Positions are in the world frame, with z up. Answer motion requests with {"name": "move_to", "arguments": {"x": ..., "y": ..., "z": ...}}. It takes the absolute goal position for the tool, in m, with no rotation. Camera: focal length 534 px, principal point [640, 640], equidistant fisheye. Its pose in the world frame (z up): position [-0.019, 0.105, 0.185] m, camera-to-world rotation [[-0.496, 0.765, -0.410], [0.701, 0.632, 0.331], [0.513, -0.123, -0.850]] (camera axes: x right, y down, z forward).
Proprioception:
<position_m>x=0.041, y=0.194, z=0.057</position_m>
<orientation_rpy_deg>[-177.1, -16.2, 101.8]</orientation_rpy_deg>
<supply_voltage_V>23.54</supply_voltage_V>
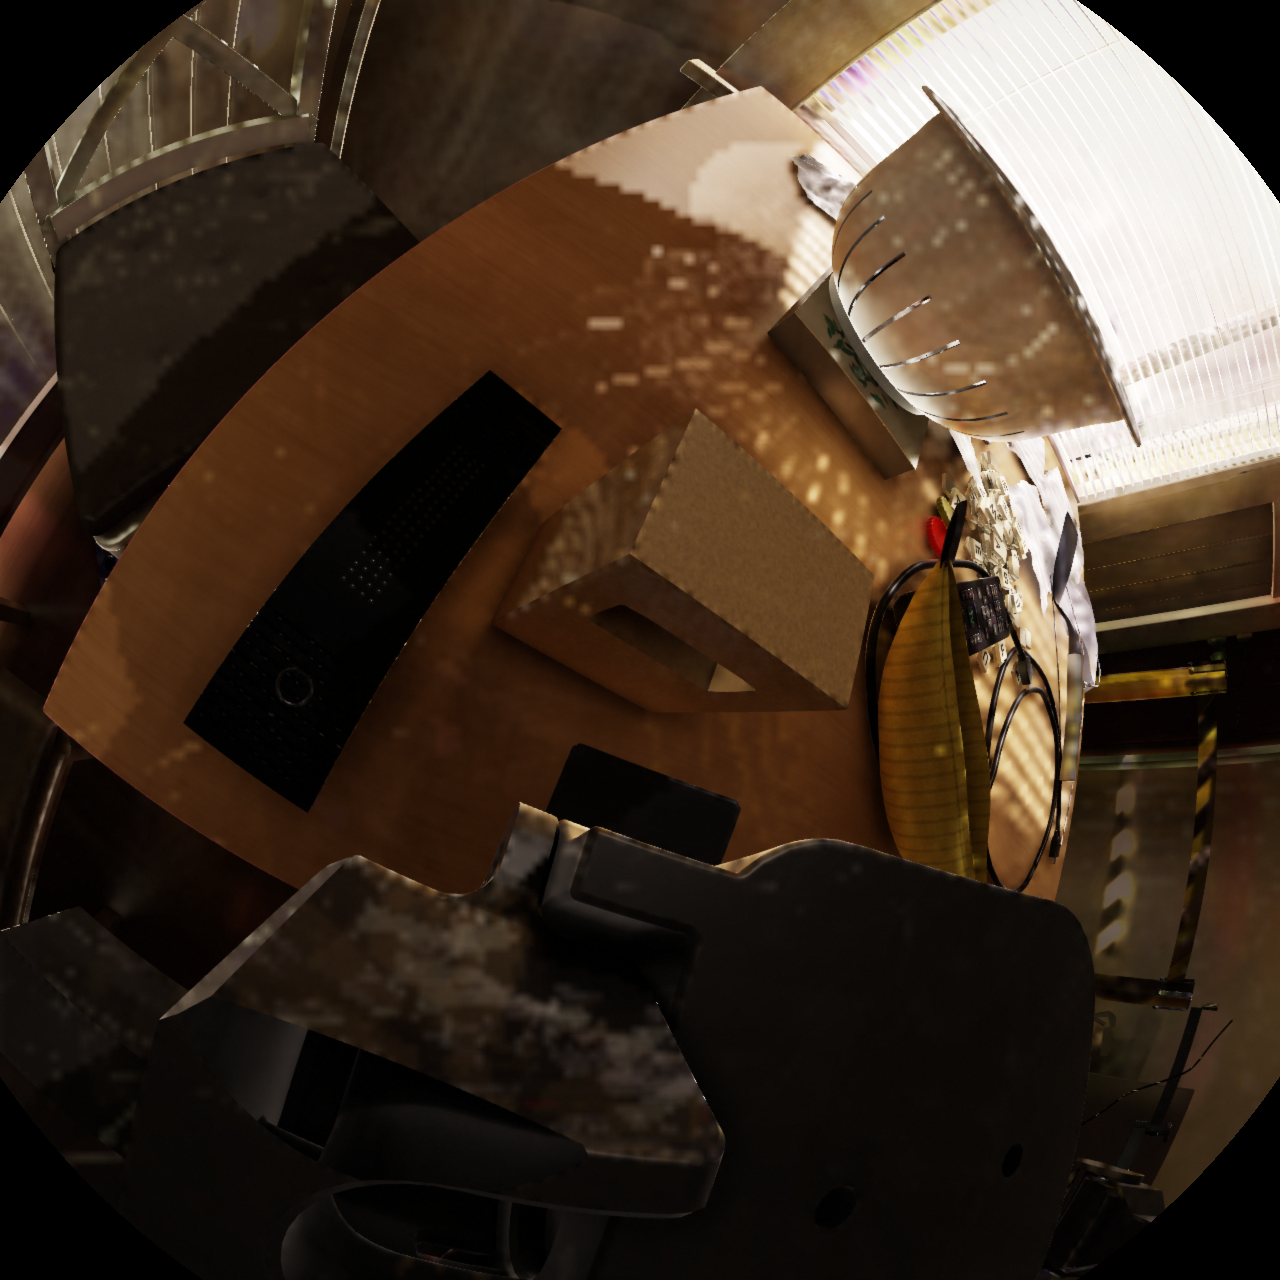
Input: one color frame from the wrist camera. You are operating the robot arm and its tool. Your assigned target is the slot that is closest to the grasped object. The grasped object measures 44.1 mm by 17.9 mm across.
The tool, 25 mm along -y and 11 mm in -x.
{"name": "move_to", "arguments": {"x": 0.030, "y": 0.169, "z": 0.057}}
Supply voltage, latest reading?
23.54 V
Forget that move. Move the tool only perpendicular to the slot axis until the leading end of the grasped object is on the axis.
{"name": "move_to", "arguments": {"x": 0.042, "y": 0.188, "z": 0.053}}
